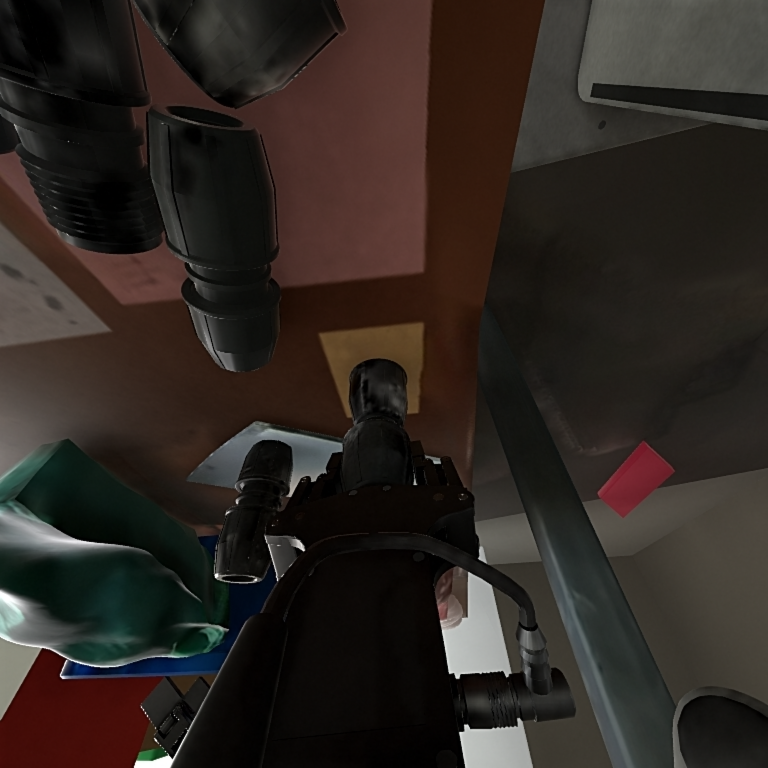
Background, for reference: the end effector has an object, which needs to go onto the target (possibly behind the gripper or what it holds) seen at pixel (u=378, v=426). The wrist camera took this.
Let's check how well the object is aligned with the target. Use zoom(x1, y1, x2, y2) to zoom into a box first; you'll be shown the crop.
zoom(280, 370, 440, 530)
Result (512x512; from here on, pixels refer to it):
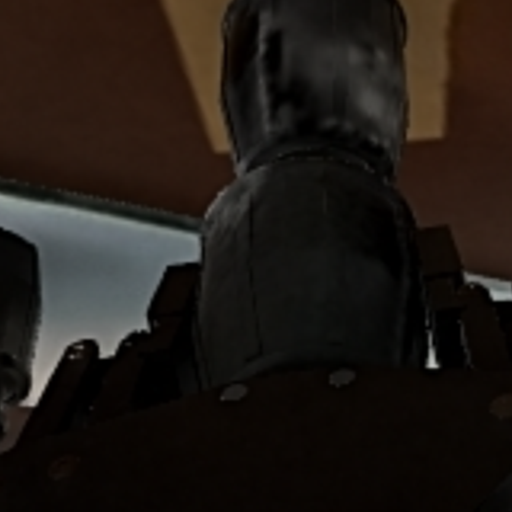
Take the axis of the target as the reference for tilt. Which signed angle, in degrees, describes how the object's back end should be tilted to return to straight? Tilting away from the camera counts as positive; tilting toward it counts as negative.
+18°
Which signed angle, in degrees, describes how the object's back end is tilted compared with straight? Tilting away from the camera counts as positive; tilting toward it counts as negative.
-18°
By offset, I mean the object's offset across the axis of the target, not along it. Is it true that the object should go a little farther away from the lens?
No
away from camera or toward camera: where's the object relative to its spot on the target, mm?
away from camera, 3.9 mm
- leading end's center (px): x=310, y=245
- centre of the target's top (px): x=316, y=182
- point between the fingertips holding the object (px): x=312, y=292
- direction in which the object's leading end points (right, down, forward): [-0.04, -0.48, 0.88]
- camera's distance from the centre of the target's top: 21.0 cm
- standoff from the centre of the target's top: 13.5 mm
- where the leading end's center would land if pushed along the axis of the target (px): x=309, y=192
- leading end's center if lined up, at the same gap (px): x=317, y=235
